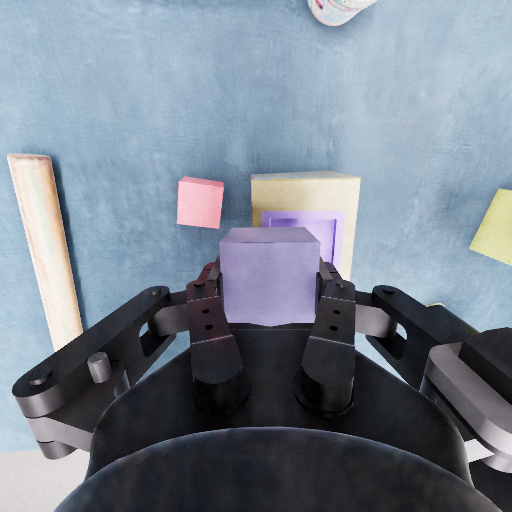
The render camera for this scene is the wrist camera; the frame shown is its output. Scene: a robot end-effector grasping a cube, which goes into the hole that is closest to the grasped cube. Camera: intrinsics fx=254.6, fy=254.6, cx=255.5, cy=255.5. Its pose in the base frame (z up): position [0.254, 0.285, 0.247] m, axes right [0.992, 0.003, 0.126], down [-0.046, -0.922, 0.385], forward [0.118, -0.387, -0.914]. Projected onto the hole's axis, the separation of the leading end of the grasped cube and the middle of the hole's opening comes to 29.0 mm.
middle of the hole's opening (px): (301, 250)
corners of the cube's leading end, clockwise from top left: (231, 227), (305, 226), (303, 295), (234, 295)
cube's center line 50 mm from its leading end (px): (269, 289)
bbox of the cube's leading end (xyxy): [231, 226, 305, 295]
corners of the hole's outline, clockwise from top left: (268, 218), (336, 218), (331, 280), (269, 277)
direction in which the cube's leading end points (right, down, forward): [0.04, -0.26, 0.97]
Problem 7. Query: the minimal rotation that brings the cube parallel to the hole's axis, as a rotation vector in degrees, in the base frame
[6, -7, 2]
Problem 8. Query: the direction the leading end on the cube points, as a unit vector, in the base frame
[0.16, -0.14, -0.98]
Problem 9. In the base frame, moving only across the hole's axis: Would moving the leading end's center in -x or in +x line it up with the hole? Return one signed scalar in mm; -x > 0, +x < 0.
-21.5
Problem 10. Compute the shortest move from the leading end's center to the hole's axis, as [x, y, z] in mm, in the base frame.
[21.5, 0.8, 6.5]
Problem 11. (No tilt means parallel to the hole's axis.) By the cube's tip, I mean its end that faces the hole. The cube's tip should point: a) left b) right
b
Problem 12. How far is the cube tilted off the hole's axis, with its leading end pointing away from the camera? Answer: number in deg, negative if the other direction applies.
7
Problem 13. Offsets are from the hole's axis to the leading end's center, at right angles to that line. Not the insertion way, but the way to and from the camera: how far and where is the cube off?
3.1 mm too far from the camera
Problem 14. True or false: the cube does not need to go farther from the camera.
True
